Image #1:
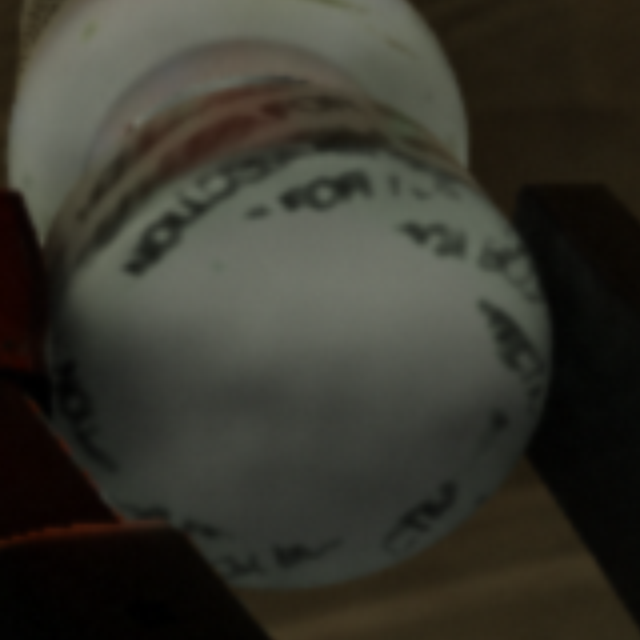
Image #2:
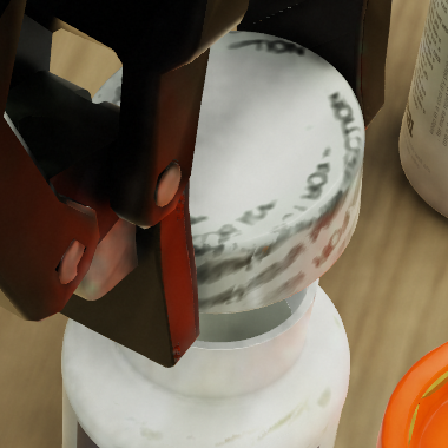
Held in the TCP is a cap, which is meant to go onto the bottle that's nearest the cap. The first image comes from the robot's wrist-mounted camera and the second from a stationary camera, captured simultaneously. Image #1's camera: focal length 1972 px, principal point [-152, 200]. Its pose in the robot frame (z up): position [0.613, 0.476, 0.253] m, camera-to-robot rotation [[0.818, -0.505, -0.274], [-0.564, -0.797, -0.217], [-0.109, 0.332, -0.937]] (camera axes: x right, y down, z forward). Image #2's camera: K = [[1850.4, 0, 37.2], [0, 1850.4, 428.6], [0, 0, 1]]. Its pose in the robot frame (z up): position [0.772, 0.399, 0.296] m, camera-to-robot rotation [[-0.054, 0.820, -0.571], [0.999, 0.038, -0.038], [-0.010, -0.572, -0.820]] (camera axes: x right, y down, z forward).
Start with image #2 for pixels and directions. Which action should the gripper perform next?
Tilt the cap's tail end 7° right and 3° away from the camera, pivoting on its leading end. Then guide it straight on.
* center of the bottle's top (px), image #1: [251, 240]
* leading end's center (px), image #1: [261, 287]
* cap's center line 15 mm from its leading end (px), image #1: [297, 374]
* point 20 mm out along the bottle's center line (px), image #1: [271, 326]
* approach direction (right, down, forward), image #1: [0.11, -0.33, 0.94]
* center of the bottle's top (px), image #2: [214, 266]
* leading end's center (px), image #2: [222, 211]
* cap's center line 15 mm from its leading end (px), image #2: [217, 142]
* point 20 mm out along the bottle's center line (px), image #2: [224, 175]
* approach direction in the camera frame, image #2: [0.01, 0.57, 0.82]
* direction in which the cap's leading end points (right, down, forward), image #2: [0.14, 0.54, 0.83]
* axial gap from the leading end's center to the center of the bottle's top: 12.3 mm
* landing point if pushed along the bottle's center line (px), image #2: [217, 266]
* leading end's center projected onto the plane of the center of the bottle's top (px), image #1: [249, 237]
